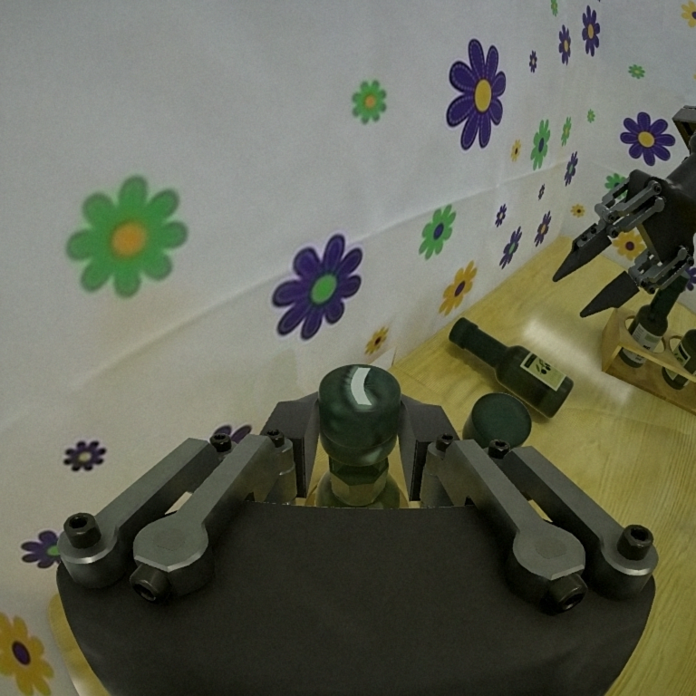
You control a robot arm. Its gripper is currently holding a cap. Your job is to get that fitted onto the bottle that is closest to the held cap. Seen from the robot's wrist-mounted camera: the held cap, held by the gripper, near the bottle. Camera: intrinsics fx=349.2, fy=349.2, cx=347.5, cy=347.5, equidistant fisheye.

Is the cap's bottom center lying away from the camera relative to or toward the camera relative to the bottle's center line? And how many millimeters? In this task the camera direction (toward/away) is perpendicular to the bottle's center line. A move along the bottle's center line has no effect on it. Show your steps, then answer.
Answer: Bottom at (358, 439), bottle at (358, 457)
Gap along the axis ≈ 4.4 mm
Pushed straight on, it lands at (358, 444)
Its miss has a component of 13.1 px away from the camera
Scale that way ≈ 2.08 px/mm
Offset = 13.1 / 2.08 = 6.3 mm
Final answer: away, 6.3 mm
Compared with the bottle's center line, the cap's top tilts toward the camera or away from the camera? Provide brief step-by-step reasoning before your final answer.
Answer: If it were straight, the cap would be seen about 29° from end-on
It's seen about 44° from end-on
Its top leans 44 - 29 = 15° away from the camera, so its bottom points toward the camera
Final answer: away
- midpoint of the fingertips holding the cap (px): (359, 397)
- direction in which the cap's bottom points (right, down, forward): [-0.01, 0.86, 0.51]
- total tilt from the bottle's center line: 15°
